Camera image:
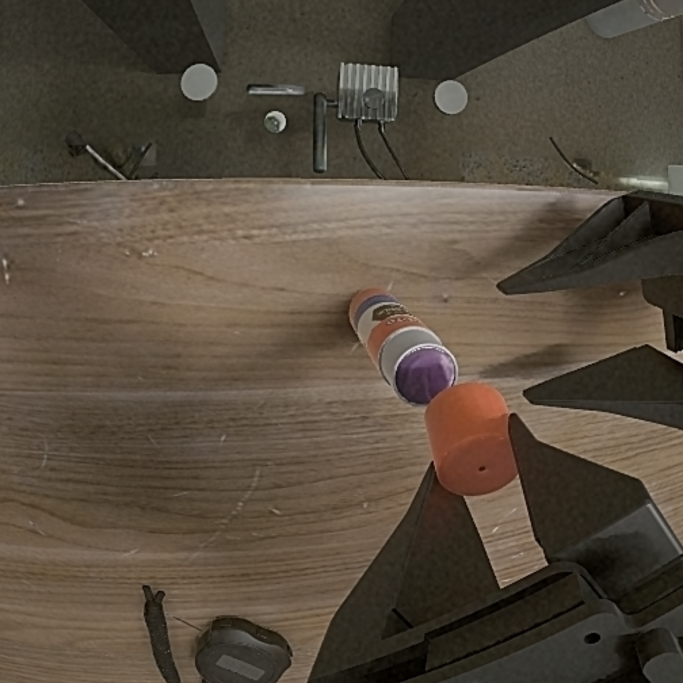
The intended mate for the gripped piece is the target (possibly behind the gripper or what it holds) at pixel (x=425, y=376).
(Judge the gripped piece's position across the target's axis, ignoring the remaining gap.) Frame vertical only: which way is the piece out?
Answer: Toward the bottom
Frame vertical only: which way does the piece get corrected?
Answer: Toward the top
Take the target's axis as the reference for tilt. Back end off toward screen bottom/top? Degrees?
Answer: Toward screen bottom, 16°
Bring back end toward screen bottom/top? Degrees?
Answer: Toward screen top, 16°
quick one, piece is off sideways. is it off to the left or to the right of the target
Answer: to the right
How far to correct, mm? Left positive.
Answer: 6 mm
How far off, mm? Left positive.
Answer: -6 mm
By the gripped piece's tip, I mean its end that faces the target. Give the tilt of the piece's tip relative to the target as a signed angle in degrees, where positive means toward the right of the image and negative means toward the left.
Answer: +8°
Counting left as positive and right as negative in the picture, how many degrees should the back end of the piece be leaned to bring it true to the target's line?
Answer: -8°
